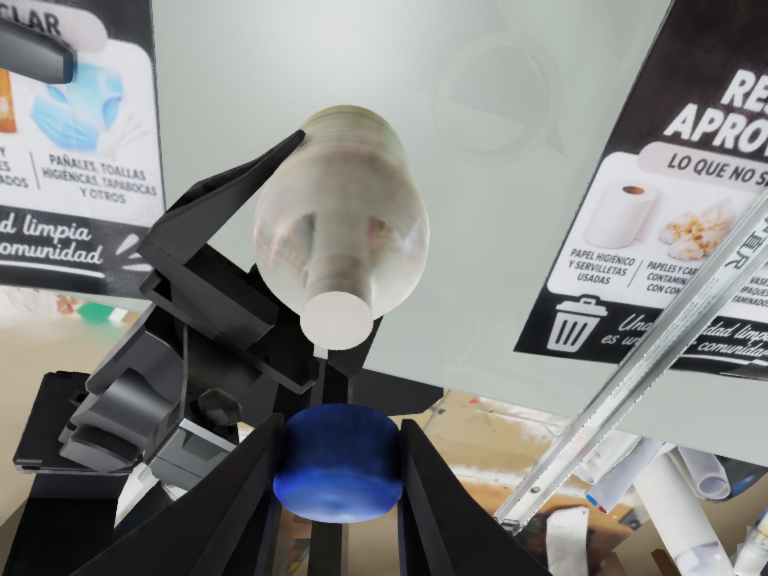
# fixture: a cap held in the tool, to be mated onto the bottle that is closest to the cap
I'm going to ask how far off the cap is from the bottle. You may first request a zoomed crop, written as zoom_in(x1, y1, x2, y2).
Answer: zoom_in(180, 260, 470, 550)
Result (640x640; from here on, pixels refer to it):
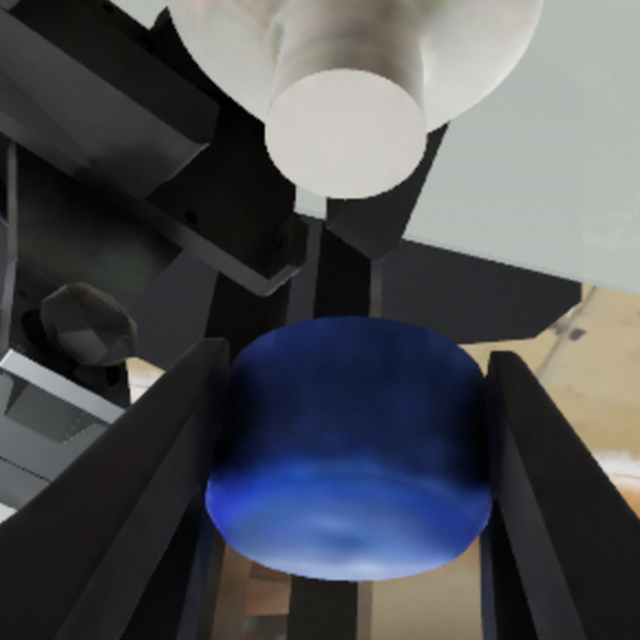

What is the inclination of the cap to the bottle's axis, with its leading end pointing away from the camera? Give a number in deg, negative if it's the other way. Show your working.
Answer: Leading end at [358, 389]
10 mm back along its center line: [351, 479]
If it were straight, that would be at [354, 471]
The difference has a component of 9.3 px farther from the camera
At about 6.04 px/mm, that's 9.3 / 6.04 = 1.5 mm
Its rear end leans asin(1.5 / 10) = 9° that way, so its leading end points closer to the camera
So: -9

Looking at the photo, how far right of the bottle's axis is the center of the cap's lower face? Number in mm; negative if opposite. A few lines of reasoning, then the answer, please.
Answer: Leading end at [358, 389], bottle at [346, 137]
Gap along the axis ≈ 44.9 mm
Pushed straight on, it lands at [368, 143]
Its miss has a component of 22.4 px right
Scale that way ≈ 6.68 px/mm
Offset = 22.4 / 6.68 = 3.4 mm
So: +3.4

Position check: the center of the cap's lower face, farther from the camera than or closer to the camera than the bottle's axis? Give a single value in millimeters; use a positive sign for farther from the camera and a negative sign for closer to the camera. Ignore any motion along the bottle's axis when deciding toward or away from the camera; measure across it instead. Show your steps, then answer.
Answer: Leading end at [358, 389], bottle at [346, 137]
Gap along the axis ≈ 44.9 mm
Pushed straight on, it lands at [368, 143]
Its miss has a component of 5.2 px farther from the camera
Scale that way ≈ 5.34 px/mm
Offset = 5.2 / 5.34 = 1.0 mm
So: +1.0

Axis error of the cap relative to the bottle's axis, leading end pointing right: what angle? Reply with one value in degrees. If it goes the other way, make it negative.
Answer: +1

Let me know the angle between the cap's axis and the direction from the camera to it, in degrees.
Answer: 60

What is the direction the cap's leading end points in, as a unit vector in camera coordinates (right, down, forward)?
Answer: [-0.01, -0.65, 0.76]

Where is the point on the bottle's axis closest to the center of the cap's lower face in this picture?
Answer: [328, 382]
